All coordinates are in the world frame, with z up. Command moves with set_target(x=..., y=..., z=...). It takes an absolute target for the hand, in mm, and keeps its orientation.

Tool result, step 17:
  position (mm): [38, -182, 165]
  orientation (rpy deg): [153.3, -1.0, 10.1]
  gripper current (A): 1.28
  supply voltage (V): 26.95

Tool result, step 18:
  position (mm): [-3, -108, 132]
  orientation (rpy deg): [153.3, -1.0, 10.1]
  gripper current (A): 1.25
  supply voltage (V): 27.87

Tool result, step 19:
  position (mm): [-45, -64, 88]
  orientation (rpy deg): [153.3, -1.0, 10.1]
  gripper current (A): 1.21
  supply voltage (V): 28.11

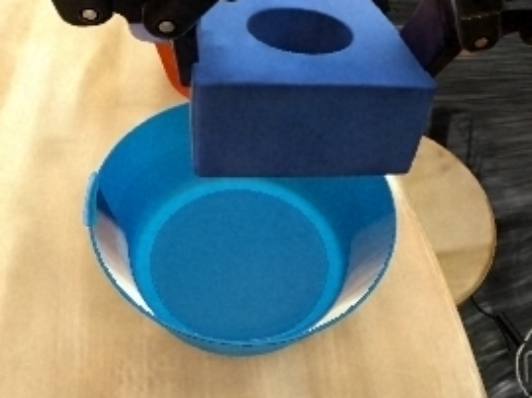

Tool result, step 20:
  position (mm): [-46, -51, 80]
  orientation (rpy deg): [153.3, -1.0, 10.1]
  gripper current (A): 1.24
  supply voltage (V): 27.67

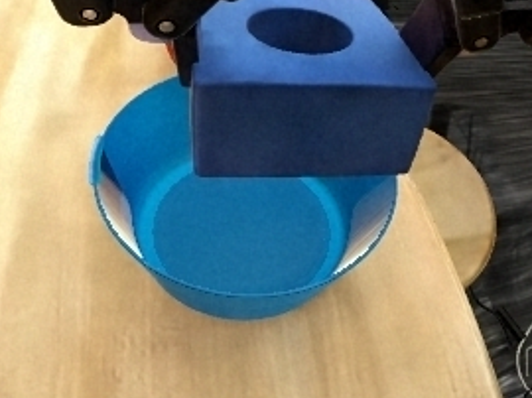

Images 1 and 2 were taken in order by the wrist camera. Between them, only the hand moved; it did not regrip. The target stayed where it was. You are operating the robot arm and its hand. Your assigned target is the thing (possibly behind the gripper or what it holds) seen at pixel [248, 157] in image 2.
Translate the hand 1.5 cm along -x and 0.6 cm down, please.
set_target(x=-61, y=-51, z=74)
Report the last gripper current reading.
1.24 A
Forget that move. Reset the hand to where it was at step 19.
set_target(x=-45, y=-64, z=88)
